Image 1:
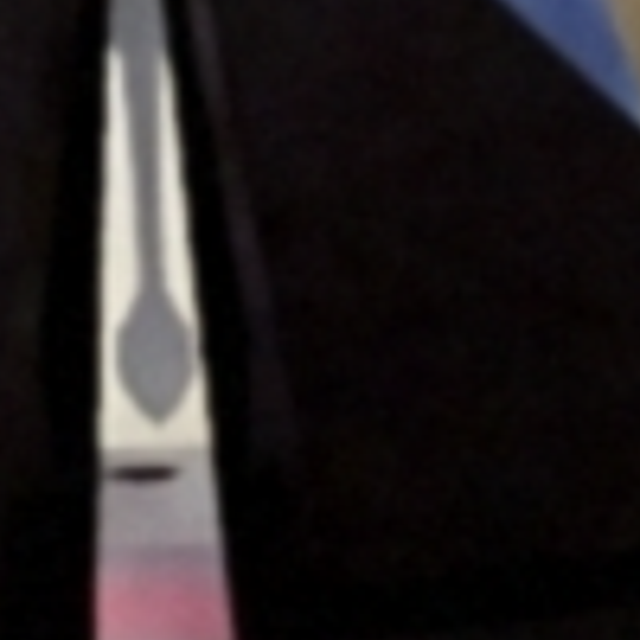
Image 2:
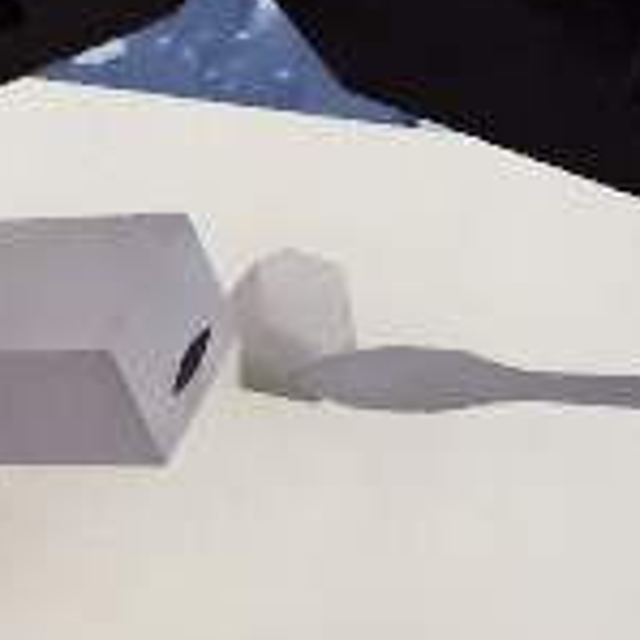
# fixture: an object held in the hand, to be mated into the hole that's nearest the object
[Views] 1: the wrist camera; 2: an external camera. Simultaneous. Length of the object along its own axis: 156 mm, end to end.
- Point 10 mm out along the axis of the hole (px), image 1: (137, 420)
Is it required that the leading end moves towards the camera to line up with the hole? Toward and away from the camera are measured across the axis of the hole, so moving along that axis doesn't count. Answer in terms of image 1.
No
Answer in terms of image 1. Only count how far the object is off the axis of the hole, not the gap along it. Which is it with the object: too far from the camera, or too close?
Too close to the camera, 1 mm.
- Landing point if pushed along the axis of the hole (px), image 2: (179, 372)
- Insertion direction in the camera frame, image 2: [-0.79, -0.05, 0.61]
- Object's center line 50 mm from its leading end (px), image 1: (139, 36)
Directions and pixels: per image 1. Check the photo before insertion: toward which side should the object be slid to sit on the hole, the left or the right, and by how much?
The left, 2 mm
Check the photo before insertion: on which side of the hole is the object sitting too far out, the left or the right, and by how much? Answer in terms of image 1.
The right, 2 mm
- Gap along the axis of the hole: 10 mm
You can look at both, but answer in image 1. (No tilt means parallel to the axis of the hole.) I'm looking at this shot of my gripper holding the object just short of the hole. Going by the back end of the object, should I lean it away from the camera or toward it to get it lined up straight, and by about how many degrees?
Toward the camera, 4°
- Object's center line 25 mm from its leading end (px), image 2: (582, 391)
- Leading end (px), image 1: (159, 427)
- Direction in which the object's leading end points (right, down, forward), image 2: [-0.82, -0.12, 0.57]
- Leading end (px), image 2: (283, 371)
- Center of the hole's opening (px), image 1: (142, 474)
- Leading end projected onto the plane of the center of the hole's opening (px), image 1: (163, 478)
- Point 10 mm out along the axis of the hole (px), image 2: (299, 359)
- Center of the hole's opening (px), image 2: (191, 360)
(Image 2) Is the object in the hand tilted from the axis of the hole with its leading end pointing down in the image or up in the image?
Up
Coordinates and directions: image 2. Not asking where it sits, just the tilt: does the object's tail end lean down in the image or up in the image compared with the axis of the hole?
Down
